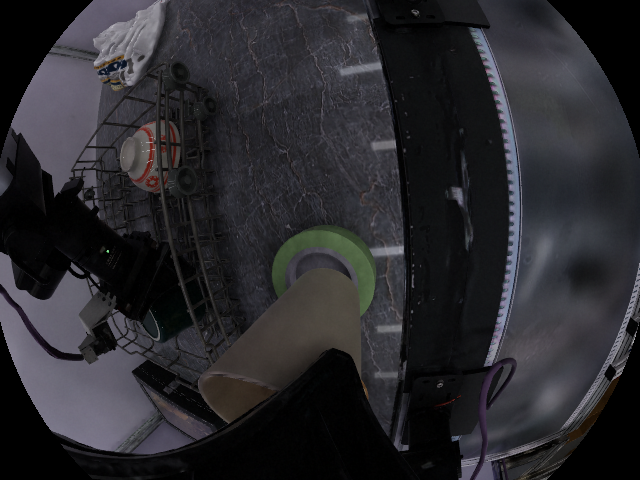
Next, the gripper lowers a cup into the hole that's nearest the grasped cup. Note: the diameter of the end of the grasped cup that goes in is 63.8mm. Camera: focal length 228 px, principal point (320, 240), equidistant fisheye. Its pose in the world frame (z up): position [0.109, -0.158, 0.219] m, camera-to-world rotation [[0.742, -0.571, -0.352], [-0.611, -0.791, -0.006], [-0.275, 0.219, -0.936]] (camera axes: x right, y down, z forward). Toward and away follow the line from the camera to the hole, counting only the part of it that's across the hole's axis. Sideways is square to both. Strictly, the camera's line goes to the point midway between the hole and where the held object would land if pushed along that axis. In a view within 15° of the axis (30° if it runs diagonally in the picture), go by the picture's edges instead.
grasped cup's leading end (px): (326, 296)
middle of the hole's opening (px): (320, 283)
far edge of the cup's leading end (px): (312, 316)
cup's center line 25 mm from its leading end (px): (320, 312)
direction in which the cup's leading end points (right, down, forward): [0.23, -0.33, 0.91]
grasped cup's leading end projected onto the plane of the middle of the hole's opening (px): (331, 288)
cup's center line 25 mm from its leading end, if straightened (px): (319, 309)
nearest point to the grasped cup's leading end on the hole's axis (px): (314, 291)
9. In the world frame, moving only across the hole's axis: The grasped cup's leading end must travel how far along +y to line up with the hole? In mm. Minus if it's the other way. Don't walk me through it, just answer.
10.1
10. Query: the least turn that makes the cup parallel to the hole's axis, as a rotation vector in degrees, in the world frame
[-7, 2, 0]
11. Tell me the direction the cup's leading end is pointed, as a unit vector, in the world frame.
[0.04, 0.11, -0.99]
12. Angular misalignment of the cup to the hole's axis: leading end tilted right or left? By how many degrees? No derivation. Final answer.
left, 5°
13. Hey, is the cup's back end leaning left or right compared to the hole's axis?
right
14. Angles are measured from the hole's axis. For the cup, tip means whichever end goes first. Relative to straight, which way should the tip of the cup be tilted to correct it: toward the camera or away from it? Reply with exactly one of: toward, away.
away
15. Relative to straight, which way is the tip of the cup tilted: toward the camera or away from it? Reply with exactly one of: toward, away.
toward
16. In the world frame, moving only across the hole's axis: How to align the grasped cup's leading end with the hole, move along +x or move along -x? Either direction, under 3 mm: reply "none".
-x
